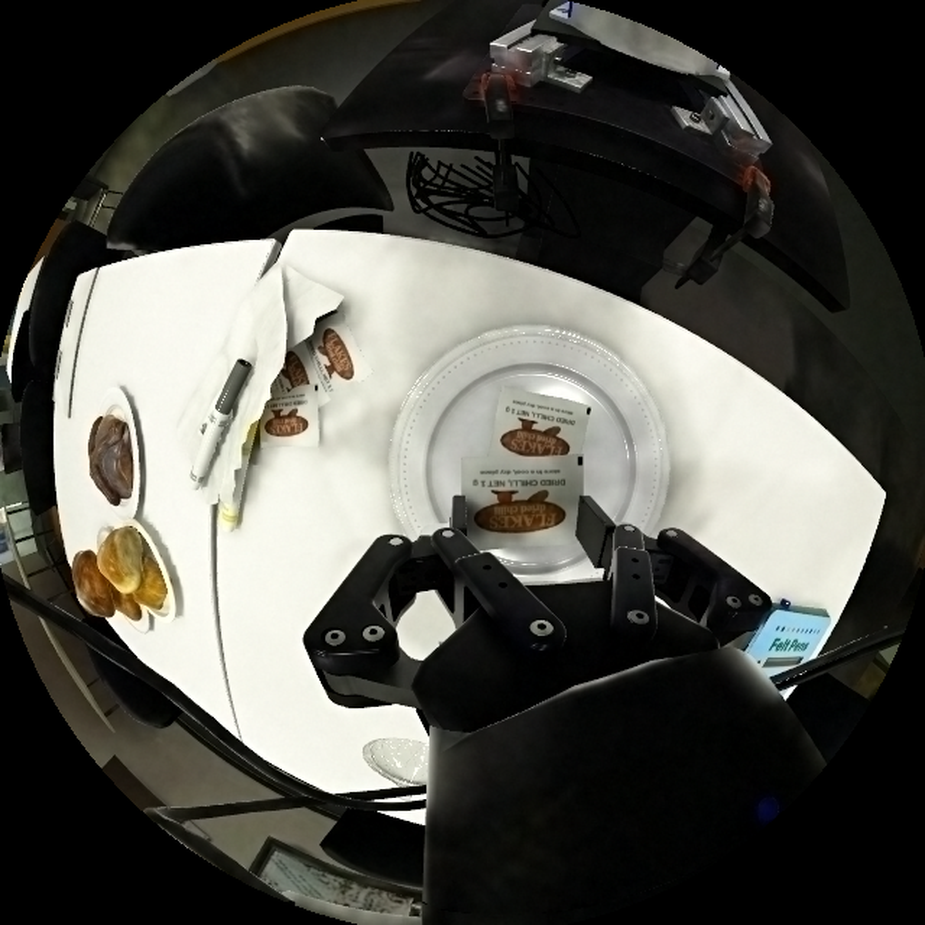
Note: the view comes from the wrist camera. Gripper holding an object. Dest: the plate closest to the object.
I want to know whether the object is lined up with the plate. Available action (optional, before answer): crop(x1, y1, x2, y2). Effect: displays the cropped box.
crop(270, 200, 780, 710)
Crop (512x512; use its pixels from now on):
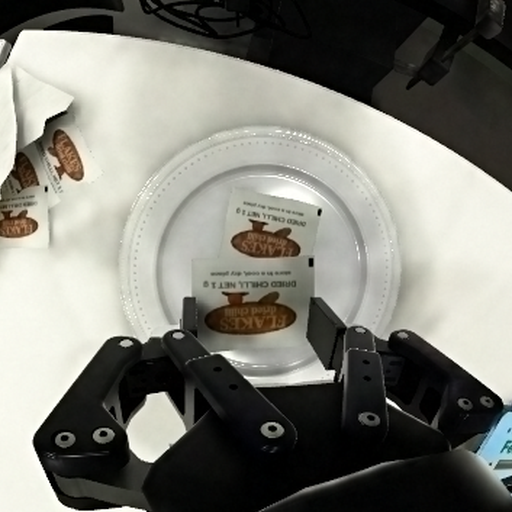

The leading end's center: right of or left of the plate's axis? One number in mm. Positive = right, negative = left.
-10.0

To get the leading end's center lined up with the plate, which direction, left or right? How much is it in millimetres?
Right, 10.0 mm

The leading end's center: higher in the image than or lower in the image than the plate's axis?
Lower

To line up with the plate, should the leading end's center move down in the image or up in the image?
Up

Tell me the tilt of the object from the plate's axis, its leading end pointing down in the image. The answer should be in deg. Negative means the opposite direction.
4

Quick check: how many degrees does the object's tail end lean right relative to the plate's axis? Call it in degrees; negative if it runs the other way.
7

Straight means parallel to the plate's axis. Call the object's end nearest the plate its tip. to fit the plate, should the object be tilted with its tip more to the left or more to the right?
right

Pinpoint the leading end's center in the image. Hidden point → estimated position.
x=253, y=304

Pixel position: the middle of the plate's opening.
x=265, y=276

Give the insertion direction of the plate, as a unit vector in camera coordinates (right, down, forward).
[0.11, -0.12, 0.99]

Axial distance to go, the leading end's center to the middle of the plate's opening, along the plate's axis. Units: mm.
Can't tell exactly when looking along the axis: probably 33 to 55 mm. A look from the side would help.

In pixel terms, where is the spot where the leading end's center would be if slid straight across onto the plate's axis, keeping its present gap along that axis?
x=274, y=289

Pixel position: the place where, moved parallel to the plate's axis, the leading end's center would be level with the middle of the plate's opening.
x=249, y=288

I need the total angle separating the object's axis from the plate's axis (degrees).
8 degrees
